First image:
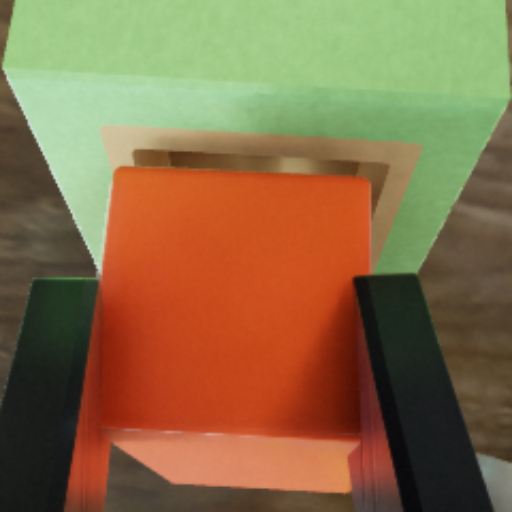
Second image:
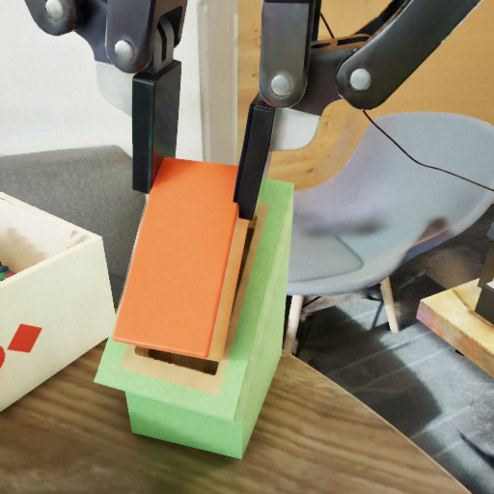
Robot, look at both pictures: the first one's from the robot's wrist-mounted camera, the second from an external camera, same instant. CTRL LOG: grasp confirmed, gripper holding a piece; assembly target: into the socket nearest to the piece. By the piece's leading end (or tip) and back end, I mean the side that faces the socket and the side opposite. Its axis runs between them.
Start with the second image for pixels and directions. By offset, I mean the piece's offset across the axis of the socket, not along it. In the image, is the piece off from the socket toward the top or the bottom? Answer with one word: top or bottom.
top
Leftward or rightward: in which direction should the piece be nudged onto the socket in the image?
Leftward
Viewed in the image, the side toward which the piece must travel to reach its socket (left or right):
Left
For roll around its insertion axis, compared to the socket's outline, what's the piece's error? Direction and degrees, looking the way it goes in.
Counterclockwise 4°
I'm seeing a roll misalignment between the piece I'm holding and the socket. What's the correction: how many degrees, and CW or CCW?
4° CW
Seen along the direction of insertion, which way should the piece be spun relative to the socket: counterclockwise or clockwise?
It should be spun clockwise.
